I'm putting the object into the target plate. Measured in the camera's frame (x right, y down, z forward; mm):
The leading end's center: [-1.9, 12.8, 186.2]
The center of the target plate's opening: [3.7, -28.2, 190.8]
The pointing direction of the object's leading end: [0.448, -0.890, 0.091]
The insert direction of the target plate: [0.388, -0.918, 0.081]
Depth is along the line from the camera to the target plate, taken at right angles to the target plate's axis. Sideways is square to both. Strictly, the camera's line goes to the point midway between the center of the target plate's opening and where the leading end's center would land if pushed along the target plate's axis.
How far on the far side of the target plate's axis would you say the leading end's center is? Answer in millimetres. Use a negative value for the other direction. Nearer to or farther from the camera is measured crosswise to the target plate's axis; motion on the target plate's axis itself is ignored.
-1.4
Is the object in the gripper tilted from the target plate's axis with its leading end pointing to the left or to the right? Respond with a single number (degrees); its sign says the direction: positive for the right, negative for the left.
4
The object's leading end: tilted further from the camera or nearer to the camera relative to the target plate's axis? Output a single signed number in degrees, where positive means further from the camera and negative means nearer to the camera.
1
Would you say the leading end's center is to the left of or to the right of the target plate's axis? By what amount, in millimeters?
10.7 mm right
